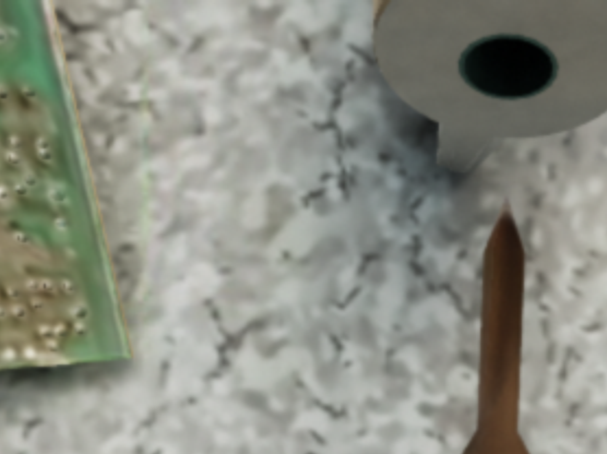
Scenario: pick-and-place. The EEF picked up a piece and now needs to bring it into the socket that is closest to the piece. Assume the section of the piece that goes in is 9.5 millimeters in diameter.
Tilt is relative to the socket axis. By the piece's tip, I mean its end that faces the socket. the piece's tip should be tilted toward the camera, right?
no
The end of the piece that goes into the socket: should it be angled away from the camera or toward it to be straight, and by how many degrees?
Away from the camera, 2°
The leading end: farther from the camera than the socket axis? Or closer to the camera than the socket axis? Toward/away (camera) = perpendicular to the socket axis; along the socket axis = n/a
closer
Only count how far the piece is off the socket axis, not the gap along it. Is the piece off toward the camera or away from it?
toward
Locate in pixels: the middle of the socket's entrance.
(508, 69)
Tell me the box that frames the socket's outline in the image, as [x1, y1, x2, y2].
[464, 38, 552, 96]
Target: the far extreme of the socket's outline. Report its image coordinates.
(507, 96)
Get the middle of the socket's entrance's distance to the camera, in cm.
8.2 cm
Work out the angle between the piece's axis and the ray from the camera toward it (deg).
69
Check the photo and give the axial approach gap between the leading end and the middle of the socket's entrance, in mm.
18.5
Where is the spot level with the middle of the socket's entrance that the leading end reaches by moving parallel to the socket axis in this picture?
(511, 36)
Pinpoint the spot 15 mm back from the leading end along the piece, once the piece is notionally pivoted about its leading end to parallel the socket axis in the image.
(503, 320)
